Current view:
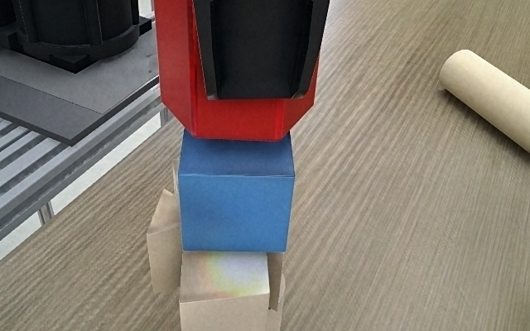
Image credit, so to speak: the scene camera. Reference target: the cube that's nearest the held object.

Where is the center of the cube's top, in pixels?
(237, 140)

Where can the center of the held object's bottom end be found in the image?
(237, 103)

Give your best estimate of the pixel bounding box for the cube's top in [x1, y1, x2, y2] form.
[176, 108, 296, 177]

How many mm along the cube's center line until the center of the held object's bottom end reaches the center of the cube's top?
3.9 mm

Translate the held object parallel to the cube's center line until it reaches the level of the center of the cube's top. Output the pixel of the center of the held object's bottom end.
(237, 114)

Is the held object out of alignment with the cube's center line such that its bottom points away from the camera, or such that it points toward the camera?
toward

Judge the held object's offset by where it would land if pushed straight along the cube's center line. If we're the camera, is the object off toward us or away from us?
away from us

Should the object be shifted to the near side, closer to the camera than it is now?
Yes

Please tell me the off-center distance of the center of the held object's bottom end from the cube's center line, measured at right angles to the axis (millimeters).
12.8
